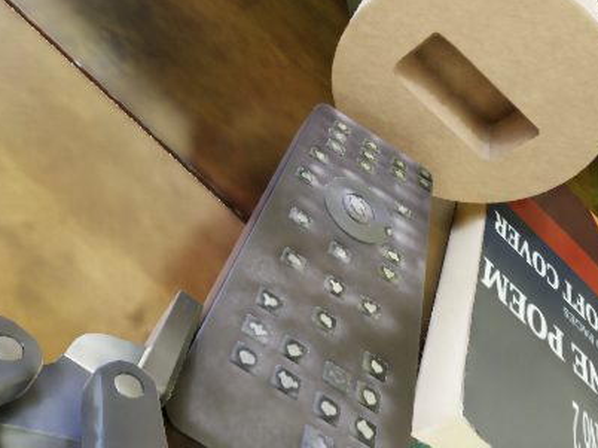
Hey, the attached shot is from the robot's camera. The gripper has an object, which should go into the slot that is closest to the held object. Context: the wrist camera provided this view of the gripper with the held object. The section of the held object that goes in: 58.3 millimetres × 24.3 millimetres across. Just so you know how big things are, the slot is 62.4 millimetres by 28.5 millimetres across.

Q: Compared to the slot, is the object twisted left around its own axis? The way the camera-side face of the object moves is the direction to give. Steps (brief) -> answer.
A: Across its leading end, its midline runs from x=311, y=118 to x=415, y=186
Matched to the slot, that would run from x=318, y=110 to x=407, y=193
So it's rolled about 11° left
Answer: yes
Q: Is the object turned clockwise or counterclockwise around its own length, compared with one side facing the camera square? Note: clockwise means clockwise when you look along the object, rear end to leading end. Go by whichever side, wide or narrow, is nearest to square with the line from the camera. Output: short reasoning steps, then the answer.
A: Across its leading end, its midline runs from x=311, y=118 to x=415, y=186
Square to the camera, that would run from x=304, y=134 to x=424, y=171
So it's rolled about 19° clockwise
Answer: clockwise
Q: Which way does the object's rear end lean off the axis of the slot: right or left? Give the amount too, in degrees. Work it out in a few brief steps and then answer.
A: Leading end at x=364, y=152
50 mm back along its center line: x=340, y=230
If it were straight, that would be at x=331, y=240
The difference has a component of 7.1 px right
At about 2.85 px/mm, that's 7.1 / 2.85 = 2.5 mm
Its rear end leans asin(2.5 / 50) = 3° that way, so its leading end points left
Answer: 3 deg right
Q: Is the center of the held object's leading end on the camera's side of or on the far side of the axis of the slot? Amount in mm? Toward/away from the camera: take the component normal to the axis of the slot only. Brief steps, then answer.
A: Leading end at x=364, y=152, slot at x=464, y=100
Gap along the axis ≈ 18.1 mm
Pushed straight in, it lands at x=373, y=128
Its miss has a component of 50.1 px away from the camera
Scale that way ≈ 1.85 px/mm
Offset = 50.1 / 1.85 = 27.1 mm
Answer: 27.1 mm to the far side
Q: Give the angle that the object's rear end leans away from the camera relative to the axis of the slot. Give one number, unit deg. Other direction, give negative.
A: -7
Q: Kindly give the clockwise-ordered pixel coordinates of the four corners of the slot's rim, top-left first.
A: x=387, y=69, x=437, y=29, x=542, y=133, x=487, y=163
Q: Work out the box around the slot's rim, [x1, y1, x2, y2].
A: [387, 29, 542, 163]
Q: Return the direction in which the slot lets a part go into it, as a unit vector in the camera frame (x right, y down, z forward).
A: [0.30, -0.53, 0.80]
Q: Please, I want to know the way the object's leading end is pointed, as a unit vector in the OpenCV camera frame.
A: [0.23, -0.44, 0.87]
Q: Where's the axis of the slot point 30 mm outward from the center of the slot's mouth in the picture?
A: x=457, y=144
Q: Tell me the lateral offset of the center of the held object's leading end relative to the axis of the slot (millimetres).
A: 44.0
